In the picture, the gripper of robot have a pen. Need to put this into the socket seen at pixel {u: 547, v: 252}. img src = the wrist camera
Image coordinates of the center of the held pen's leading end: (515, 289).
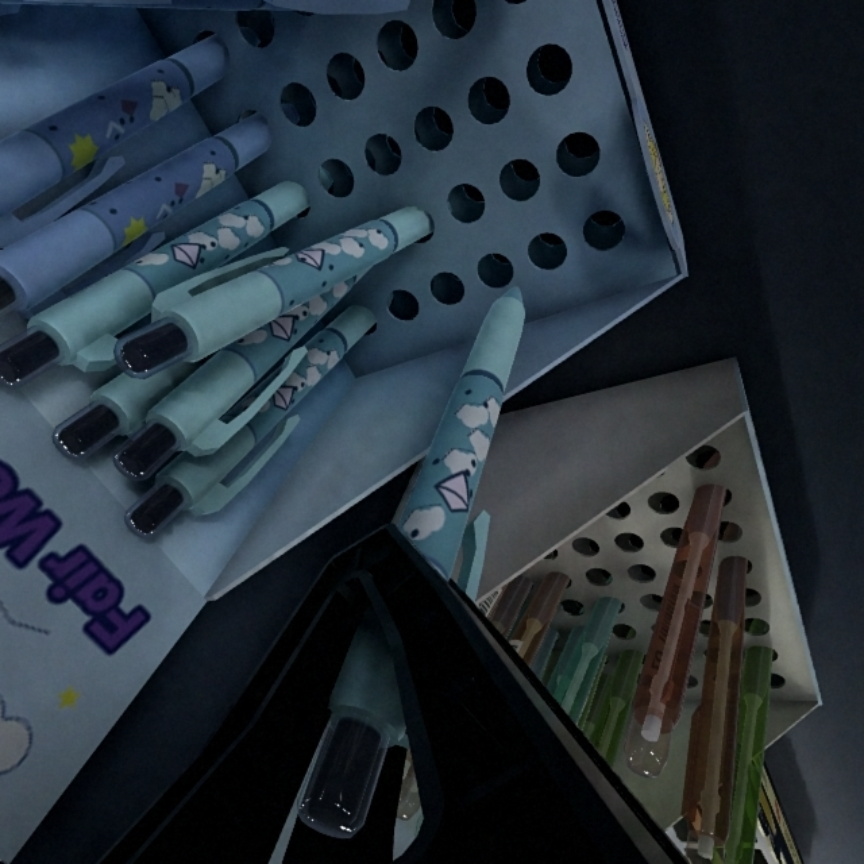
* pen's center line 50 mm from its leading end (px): (480, 389)
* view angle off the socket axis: 21.9 degrees
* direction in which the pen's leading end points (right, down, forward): [0.26, -0.61, 0.75]
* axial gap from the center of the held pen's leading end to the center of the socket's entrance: 18.3 mm
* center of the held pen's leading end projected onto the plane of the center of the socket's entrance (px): (525, 264)
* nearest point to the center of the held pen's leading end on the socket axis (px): (539, 277)
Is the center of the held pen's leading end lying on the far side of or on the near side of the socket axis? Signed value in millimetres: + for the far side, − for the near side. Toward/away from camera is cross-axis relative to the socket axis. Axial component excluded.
5.7
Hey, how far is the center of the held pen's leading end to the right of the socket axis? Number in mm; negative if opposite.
-5.1
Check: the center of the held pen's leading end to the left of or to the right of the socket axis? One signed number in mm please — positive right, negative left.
-5.1
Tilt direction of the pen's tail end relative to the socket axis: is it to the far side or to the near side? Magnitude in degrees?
far side, 1.4 degrees
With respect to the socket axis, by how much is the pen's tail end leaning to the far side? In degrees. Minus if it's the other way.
1.4
